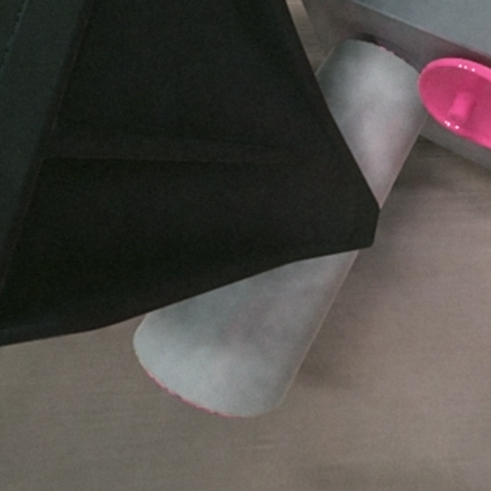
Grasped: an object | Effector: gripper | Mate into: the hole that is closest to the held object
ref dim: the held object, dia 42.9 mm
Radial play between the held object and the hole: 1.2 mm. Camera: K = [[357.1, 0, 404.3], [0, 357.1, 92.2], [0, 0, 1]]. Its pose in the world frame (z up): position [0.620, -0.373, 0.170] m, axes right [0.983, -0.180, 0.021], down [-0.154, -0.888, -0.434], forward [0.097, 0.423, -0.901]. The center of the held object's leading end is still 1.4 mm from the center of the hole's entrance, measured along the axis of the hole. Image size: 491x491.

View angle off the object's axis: 66.5°
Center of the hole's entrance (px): (391, 74)

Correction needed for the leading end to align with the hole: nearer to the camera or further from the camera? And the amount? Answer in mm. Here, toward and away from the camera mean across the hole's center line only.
Nearer, 0.8 mm

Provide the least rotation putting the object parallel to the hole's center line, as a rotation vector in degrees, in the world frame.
[0, 0, -2]
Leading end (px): (384, 75)

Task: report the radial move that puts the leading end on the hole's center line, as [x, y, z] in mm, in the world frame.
[1.6, -1.3, 0.2]
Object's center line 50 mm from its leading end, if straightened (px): (306, 193)
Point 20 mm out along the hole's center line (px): (363, 117)

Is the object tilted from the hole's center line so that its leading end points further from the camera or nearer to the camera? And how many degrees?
0.0°

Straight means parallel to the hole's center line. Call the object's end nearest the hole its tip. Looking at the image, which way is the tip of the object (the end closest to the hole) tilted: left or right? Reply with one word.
left
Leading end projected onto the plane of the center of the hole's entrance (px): (386, 72)

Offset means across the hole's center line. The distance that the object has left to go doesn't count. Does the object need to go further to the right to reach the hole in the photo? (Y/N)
Y
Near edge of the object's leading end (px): (398, 53)
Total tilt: 2.2°
